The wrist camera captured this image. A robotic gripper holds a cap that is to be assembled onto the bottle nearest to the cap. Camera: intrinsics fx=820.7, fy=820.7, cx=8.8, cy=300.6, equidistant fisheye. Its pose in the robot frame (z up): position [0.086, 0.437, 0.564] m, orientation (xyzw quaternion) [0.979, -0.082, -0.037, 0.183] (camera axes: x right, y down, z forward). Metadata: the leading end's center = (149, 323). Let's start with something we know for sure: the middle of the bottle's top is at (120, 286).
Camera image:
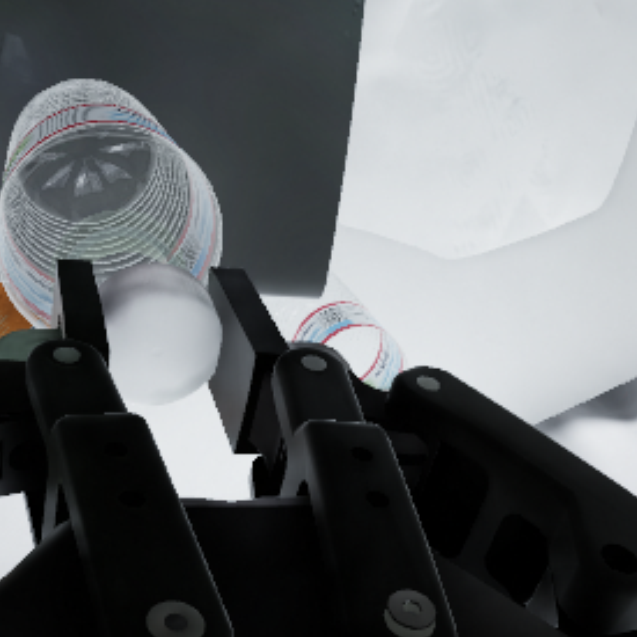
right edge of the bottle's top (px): (180, 270)
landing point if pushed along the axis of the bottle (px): (137, 283)
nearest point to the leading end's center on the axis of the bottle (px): (130, 327)
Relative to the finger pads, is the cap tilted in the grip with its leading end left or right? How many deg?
0°
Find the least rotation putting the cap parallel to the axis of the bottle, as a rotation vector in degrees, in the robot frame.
[-7, -1, 0]
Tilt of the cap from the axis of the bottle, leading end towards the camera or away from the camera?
towards
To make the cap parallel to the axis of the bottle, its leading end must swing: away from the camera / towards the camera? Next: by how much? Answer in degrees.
7° away
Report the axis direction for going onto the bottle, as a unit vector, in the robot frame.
[0.00, 0.00, -1.00]
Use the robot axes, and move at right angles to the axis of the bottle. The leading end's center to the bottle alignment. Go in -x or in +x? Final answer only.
-x
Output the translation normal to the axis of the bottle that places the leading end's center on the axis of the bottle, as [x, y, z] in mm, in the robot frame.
[-3.8, -0.2, 0.0]
